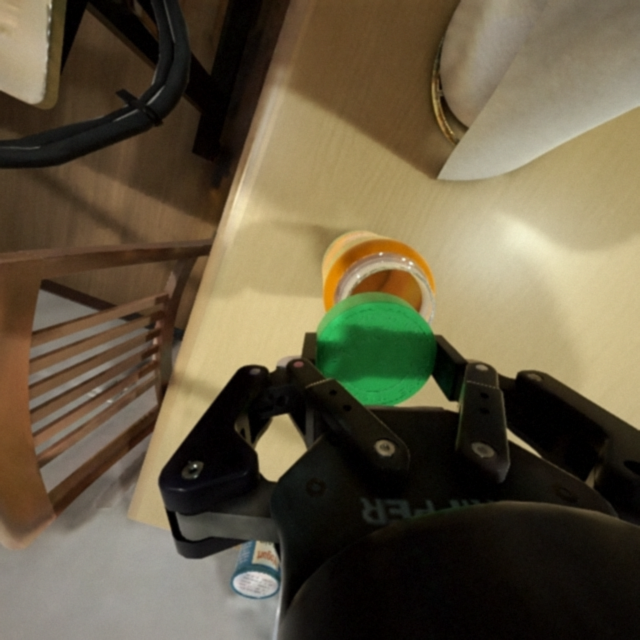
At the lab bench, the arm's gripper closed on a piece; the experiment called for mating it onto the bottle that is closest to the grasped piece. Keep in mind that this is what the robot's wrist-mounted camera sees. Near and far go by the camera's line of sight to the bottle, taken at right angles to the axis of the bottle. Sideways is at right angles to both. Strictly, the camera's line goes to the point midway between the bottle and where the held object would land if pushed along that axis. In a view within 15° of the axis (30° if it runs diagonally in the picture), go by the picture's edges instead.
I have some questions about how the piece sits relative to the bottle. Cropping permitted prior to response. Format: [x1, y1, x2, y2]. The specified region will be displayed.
[260, 240, 480, 460]
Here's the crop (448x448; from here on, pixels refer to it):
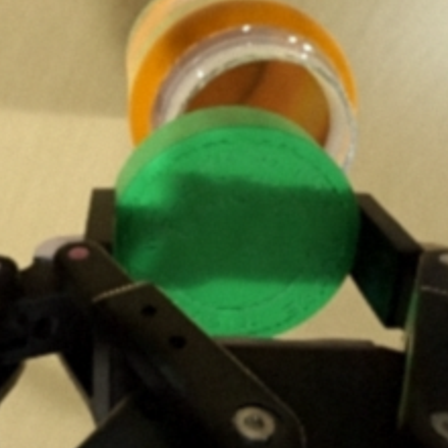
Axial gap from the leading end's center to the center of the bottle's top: 18 mm
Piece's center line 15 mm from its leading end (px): (232,240)
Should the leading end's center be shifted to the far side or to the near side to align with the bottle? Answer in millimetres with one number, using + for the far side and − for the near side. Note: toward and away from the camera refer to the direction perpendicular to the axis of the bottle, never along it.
-6
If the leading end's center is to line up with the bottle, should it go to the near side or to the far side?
Near side
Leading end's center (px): (223,215)
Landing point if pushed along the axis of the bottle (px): (213,192)
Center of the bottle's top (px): (262,147)
